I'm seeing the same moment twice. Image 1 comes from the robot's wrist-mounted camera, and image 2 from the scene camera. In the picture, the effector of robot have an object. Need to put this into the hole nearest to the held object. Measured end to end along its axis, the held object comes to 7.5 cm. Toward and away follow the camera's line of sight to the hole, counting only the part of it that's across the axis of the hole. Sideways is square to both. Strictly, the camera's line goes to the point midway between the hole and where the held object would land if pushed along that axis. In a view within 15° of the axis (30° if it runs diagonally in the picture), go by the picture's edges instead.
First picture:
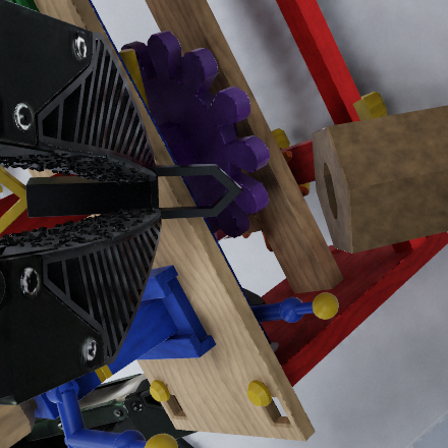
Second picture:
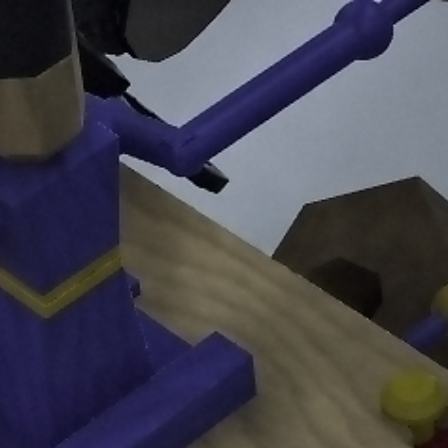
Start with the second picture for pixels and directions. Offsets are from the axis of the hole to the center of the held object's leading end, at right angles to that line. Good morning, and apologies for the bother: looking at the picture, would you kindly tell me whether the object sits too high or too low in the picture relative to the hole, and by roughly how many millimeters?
Too high, by 1.5 mm
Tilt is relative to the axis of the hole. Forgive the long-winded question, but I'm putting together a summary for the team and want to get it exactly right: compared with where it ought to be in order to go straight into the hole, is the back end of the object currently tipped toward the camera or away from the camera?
Away
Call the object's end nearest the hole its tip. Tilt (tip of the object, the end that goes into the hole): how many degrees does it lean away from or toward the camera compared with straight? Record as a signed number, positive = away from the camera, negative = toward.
-9°
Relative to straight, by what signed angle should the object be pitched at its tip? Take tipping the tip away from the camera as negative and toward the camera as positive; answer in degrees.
-9°
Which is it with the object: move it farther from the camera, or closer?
Move it closer to the camera, 6.1 mm.
